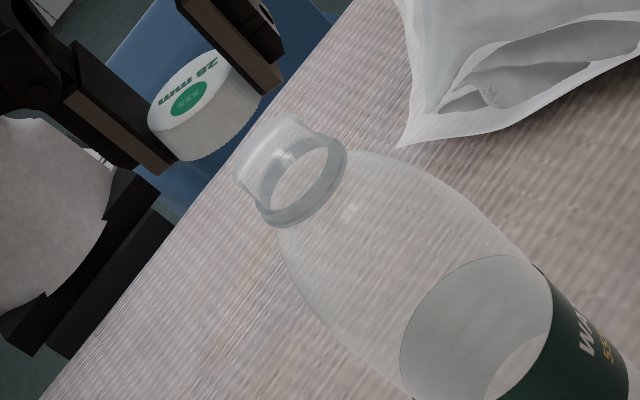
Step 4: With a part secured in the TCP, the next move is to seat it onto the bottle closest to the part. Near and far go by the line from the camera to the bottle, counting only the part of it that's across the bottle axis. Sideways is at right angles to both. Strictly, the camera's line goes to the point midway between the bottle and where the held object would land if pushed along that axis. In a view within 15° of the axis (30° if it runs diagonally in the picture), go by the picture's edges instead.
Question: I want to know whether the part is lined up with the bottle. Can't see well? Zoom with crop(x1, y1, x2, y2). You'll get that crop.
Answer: crop(140, 80, 340, 280)
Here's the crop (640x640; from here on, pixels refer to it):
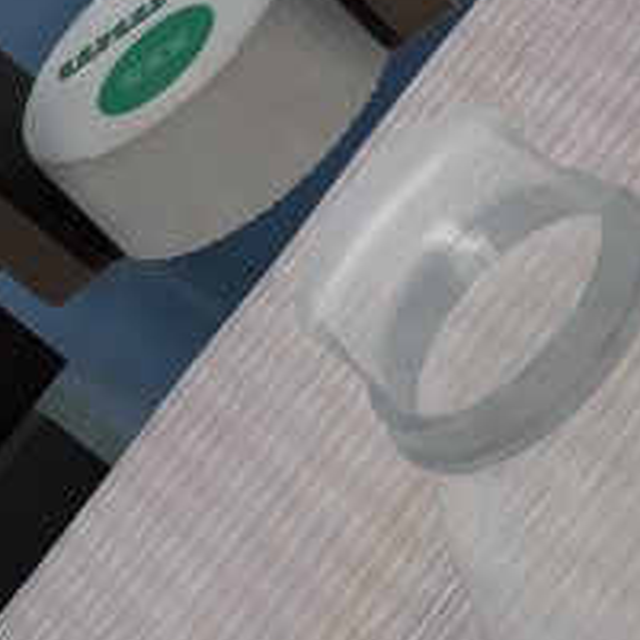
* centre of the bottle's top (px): (403, 222)
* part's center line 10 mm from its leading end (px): (177, 44)
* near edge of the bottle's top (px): (457, 269)
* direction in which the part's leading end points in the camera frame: [0.59, 0.63, 0.51]
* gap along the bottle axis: 17.1 mm
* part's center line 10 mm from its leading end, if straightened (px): (171, 51)
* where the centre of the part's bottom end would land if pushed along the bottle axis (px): (385, 243)
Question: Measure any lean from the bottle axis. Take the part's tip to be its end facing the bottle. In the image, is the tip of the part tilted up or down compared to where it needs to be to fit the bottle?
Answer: down
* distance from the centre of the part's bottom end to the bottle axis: 2.5 mm
